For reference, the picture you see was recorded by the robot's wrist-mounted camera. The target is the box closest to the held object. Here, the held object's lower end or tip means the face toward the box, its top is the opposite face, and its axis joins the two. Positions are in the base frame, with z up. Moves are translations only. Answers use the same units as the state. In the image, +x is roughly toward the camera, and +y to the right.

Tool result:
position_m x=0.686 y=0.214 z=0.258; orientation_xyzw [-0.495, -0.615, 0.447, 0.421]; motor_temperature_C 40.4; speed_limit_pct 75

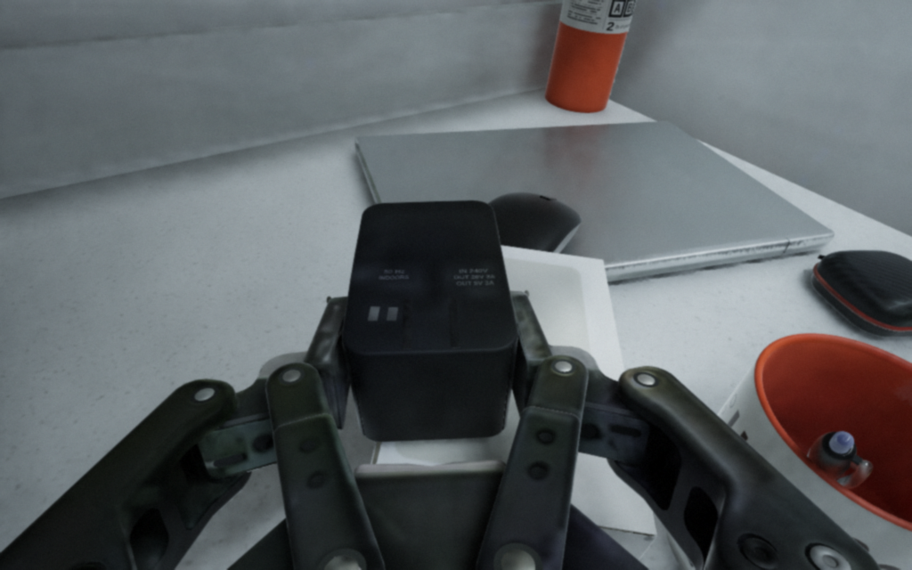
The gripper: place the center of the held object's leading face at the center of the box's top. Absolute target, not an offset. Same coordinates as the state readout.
x=0.676 y=0.244 z=0.255
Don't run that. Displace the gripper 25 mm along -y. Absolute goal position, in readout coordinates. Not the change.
x=0.686 y=0.189 z=0.258
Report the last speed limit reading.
75%
